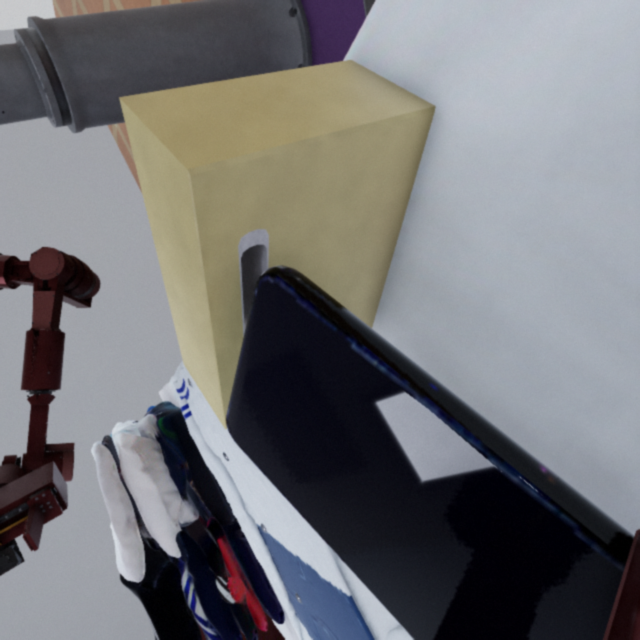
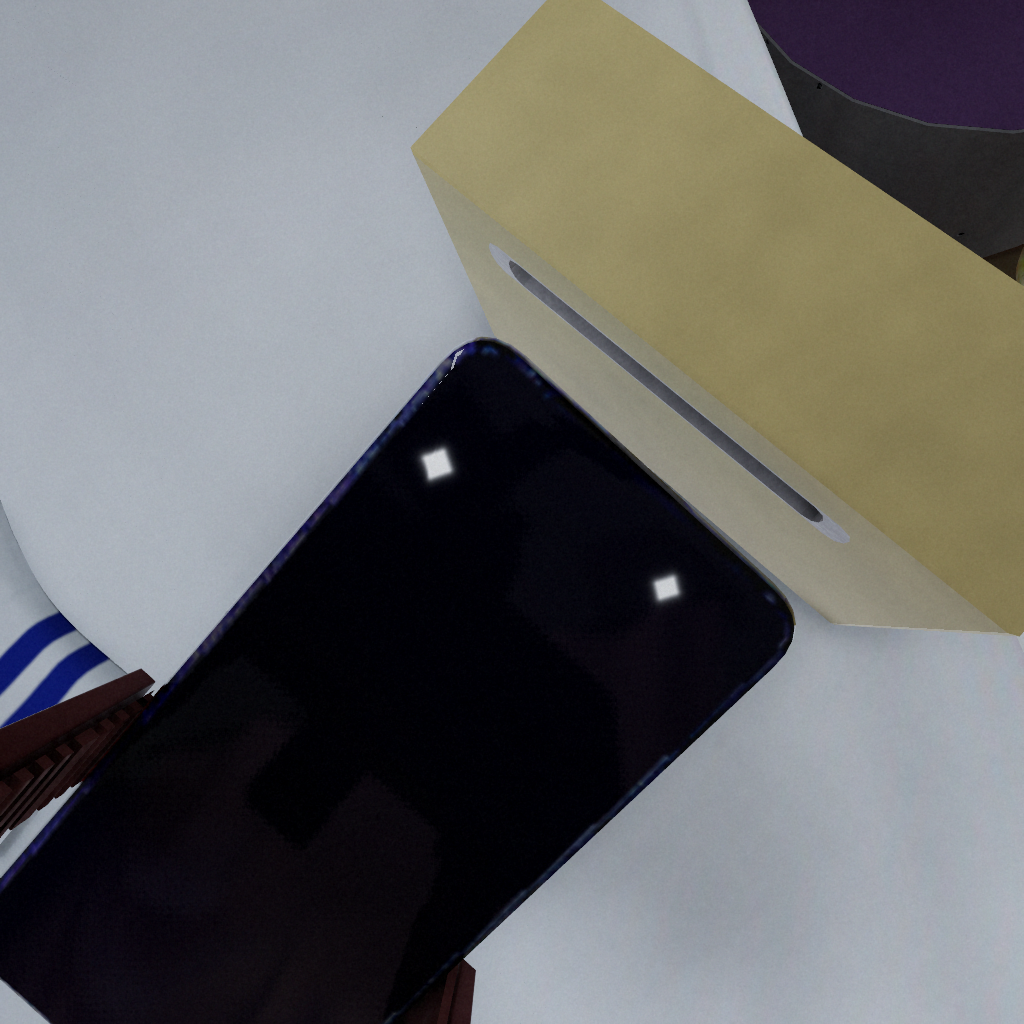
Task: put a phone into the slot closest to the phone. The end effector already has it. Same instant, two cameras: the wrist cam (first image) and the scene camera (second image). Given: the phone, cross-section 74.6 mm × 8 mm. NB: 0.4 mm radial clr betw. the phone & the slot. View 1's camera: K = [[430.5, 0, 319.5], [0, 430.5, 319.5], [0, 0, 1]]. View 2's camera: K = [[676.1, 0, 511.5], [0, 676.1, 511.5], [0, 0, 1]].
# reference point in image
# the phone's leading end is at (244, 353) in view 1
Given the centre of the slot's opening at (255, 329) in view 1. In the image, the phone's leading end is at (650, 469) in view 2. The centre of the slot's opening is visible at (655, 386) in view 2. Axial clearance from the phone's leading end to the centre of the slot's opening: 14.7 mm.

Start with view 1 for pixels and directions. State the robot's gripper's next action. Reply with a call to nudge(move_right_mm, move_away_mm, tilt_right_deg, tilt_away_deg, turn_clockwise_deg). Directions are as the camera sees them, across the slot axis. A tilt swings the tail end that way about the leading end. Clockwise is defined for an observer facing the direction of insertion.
nudge(7.8, 15.0, -8, -5, -13)

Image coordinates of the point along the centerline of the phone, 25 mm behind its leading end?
(301, 408)

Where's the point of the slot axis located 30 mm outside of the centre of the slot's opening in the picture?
(304, 389)

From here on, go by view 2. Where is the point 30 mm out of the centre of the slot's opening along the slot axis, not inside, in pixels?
(545, 504)

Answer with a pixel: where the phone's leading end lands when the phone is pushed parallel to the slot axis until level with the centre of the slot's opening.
(711, 403)

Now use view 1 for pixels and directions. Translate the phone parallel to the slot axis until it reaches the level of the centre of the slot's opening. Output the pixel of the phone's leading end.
(221, 322)
